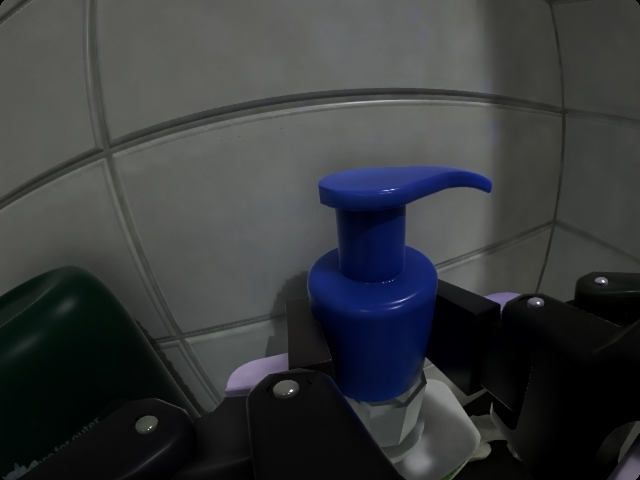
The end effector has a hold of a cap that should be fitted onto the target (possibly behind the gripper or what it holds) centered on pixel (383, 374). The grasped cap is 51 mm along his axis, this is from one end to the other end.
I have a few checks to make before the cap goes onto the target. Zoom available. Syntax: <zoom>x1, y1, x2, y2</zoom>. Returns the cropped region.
<zoom>190, 80, 550, 440</zoom>
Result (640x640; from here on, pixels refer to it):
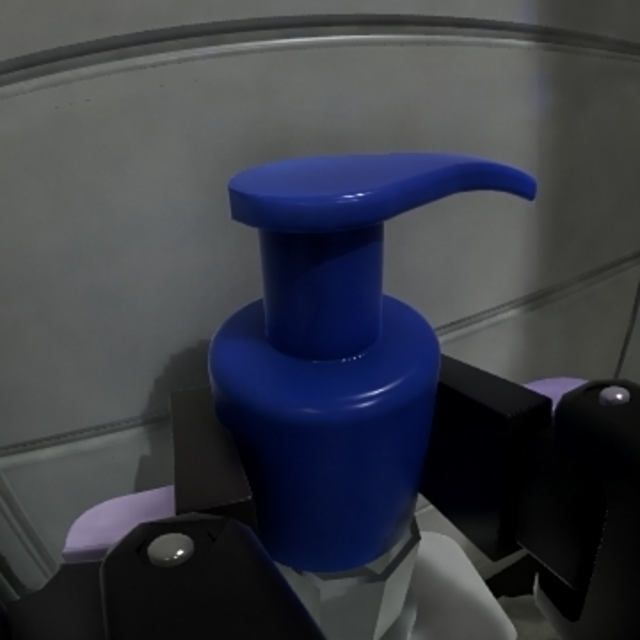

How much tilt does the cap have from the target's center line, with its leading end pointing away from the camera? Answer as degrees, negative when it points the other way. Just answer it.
+0.3

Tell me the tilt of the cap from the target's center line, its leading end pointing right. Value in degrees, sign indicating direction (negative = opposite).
-1.1

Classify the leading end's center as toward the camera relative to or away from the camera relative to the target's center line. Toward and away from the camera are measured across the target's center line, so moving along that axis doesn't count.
Away

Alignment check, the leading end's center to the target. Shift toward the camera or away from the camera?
Toward
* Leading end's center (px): (323, 494)
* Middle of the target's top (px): (344, 524)
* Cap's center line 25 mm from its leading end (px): (324, 373)
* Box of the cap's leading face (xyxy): [232, 432, 415, 574]
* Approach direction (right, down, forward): [0.13, 0.90, 0.42]
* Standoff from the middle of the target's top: 3.0 mm
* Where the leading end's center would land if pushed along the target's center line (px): (323, 505)
